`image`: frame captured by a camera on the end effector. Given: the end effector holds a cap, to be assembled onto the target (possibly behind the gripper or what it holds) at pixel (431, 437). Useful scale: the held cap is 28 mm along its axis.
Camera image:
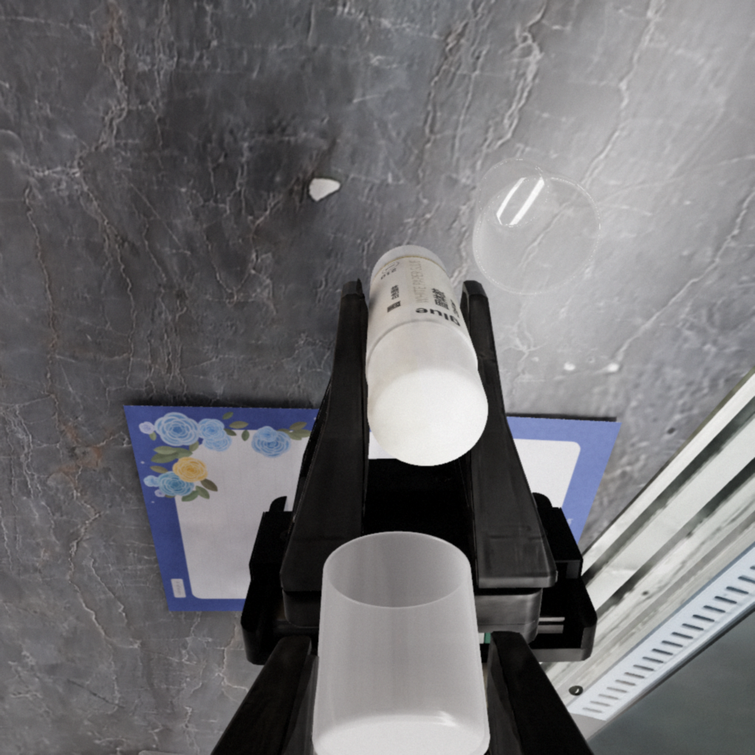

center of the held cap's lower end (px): [396, 572]
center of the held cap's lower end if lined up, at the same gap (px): [441, 522]
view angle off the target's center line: 41.2 degrees

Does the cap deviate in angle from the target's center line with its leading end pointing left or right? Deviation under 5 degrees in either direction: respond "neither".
neither

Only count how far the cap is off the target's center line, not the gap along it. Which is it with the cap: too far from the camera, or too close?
Too far from the camera, 12 mm.

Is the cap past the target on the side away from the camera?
Yes

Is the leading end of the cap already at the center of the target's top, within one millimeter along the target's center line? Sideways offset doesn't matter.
no
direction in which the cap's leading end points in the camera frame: [0.00, -0.67, 0.74]
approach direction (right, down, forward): [-0.01, -0.58, 0.81]

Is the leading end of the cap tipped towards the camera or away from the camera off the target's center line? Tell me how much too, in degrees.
6.9 degrees towards

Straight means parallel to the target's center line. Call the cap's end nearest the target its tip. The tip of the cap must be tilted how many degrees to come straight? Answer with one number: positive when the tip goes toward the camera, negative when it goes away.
-6.9°

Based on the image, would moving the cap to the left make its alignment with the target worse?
Yes

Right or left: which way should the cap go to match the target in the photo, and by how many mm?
Right, 8 mm
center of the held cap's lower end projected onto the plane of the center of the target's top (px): [393, 485]
